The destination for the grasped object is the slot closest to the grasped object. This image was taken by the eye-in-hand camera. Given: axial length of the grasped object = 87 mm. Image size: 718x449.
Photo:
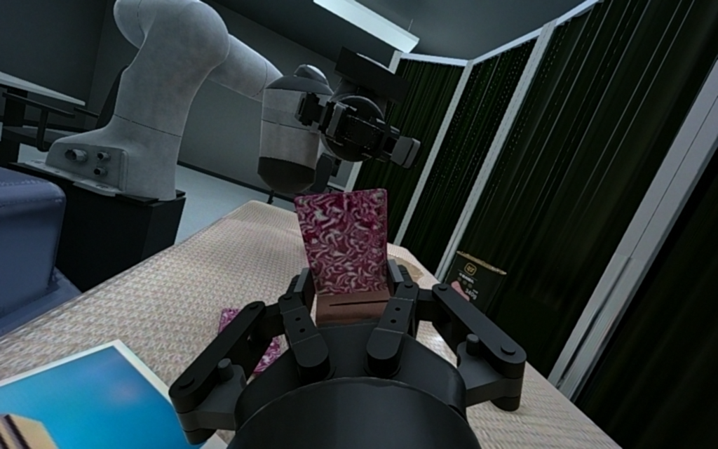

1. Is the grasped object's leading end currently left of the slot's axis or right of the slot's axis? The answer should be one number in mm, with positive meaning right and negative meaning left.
-10
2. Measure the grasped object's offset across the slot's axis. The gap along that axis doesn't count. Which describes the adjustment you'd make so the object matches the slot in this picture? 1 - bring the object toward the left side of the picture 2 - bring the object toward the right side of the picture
2
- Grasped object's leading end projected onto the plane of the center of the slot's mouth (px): (352, 301)
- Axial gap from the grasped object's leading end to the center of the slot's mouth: 12 mm
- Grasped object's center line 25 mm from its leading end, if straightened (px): (350, 272)
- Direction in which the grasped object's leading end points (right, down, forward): [0.07, 0.84, 0.53]
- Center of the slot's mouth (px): (364, 302)
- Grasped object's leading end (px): (352, 292)
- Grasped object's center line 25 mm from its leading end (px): (349, 269)
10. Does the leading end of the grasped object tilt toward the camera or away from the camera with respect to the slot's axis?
Toward
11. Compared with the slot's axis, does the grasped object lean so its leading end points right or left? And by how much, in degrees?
3° right
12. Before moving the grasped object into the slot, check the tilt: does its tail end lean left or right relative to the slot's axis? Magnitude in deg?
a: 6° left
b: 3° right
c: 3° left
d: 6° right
c
